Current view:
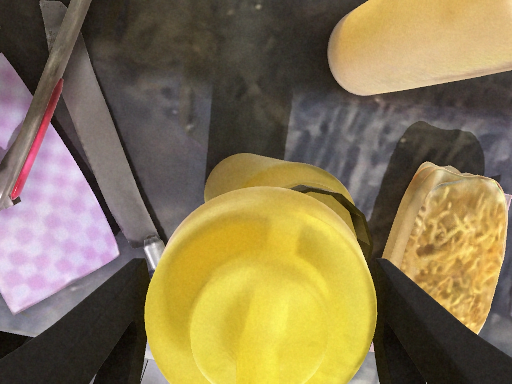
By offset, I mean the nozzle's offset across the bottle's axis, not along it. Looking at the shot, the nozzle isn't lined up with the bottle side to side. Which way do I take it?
Right

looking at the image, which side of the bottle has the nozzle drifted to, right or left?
left

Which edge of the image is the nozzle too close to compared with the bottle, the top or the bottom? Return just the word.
top

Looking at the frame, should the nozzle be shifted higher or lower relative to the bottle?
Lower

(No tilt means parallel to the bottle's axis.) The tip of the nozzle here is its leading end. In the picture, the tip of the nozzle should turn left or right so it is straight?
left

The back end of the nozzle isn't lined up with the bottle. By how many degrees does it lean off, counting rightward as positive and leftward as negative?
-11°

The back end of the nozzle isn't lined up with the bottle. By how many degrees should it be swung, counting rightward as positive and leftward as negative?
+11°

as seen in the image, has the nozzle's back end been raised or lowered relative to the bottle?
it's been lowered.

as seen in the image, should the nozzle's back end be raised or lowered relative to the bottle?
it should be raised.
